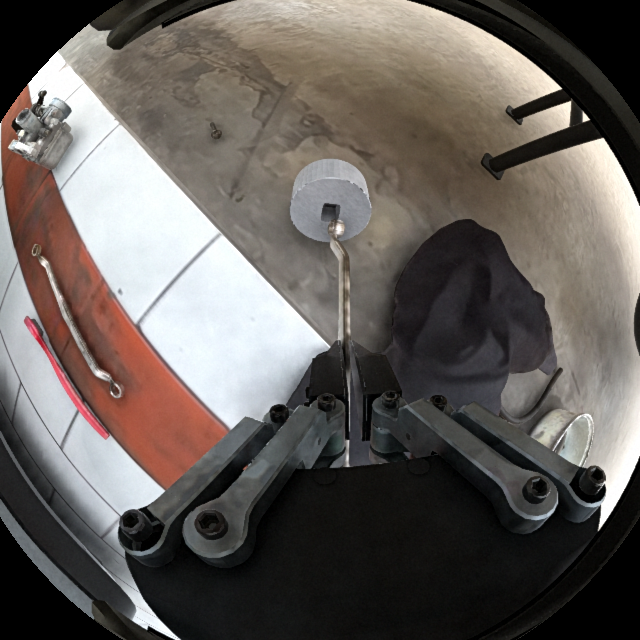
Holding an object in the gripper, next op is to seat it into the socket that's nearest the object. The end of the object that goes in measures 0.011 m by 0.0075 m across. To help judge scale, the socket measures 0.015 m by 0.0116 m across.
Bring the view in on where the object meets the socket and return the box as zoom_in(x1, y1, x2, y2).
zoom_in(280, 200, 380, 300)
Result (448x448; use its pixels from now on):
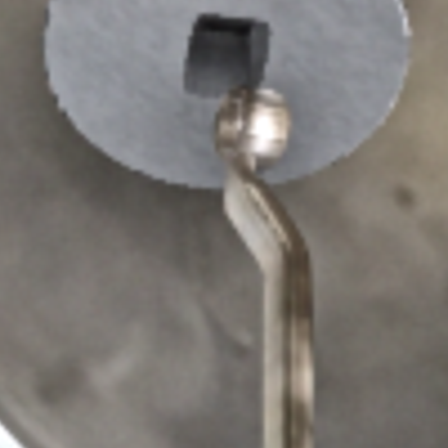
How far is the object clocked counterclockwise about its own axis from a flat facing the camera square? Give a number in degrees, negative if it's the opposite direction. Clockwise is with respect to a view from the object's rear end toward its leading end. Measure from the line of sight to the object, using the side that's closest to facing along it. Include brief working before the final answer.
Across its leading end, its midline runs from [225, 87] to [270, 99]
Square to the camera, that would run from [223, 94] to [272, 93]
So it's rolled about 27° clockwise
Answer: -27
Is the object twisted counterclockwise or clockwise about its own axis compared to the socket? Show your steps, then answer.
Across its leading end, its midline runs from [225, 87] to [270, 99]
Matched to the socket, that would run from [223, 91] to [272, 96]
So it's rolled about 16° clockwise
Answer: Clockwise
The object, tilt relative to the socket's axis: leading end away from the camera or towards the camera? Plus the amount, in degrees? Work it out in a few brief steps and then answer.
If it were straight, the object would be seen about 38° from end-on
It's seen about 54° from end-on
Its rear end leans 54 - 38 = 16° away from the camera, so its leading end points towards the camera
Answer: Towards, 16°
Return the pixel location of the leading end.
[248, 93]
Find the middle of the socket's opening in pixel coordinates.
[226, 59]
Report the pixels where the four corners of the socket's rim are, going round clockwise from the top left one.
[193, 12], [275, 22], [256, 103], [179, 94]
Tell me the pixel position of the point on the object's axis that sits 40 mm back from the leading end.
[253, 355]
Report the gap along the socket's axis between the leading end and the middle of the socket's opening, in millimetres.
8.7 mm
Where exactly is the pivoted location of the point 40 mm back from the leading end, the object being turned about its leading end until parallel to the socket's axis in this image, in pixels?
[254, 306]
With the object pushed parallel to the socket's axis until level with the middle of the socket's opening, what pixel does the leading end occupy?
[246, 57]
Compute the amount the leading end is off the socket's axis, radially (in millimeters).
2.9 mm
